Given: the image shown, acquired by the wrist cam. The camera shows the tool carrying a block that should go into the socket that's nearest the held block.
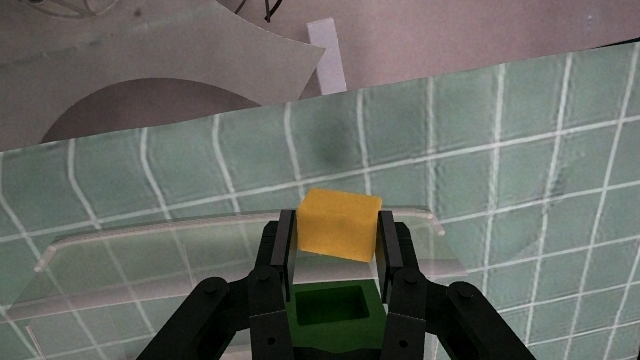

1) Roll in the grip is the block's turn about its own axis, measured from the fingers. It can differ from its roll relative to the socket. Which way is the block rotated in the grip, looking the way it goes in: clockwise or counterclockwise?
clockwise
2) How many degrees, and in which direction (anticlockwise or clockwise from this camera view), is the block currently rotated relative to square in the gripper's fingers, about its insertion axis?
15°, clockwise
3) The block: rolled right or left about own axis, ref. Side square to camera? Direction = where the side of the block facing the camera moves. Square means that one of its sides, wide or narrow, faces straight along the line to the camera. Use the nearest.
Left
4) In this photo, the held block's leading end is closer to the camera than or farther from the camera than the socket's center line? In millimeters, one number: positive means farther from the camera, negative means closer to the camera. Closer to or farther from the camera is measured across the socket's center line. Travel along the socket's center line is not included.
5.1
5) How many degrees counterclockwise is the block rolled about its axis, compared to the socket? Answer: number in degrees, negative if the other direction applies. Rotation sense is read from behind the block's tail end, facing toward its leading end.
-24
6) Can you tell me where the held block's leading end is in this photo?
[339, 243]
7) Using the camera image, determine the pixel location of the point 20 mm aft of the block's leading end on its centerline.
[340, 209]
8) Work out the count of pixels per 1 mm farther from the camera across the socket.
1.4
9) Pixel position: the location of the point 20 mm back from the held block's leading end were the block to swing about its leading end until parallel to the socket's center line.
[339, 209]
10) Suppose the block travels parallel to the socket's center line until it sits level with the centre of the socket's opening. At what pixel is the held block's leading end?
[340, 297]
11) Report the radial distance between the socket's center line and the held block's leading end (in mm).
7.0 mm
